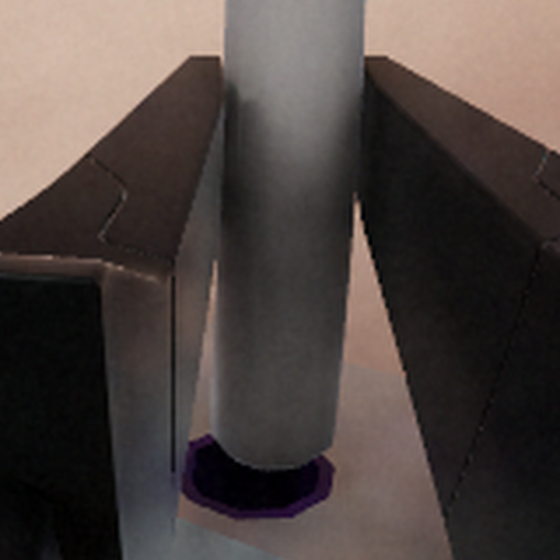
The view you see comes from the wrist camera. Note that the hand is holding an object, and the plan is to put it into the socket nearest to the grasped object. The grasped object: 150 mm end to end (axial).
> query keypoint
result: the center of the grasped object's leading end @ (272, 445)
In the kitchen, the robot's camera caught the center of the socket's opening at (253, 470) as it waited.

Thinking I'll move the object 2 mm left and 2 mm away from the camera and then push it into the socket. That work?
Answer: No. That move goes the wrong way. Shift the object 2 mm left and 2 mm towards the camera. Then guide it straight in.
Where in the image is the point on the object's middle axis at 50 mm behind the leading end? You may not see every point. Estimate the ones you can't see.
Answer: (293, 88)
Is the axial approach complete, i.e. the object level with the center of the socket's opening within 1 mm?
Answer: no
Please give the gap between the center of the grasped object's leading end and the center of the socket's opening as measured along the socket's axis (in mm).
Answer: 3 mm
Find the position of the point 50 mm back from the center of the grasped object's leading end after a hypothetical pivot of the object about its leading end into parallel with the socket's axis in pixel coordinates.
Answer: (304, 90)
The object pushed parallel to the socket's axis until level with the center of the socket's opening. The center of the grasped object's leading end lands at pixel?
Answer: (270, 463)
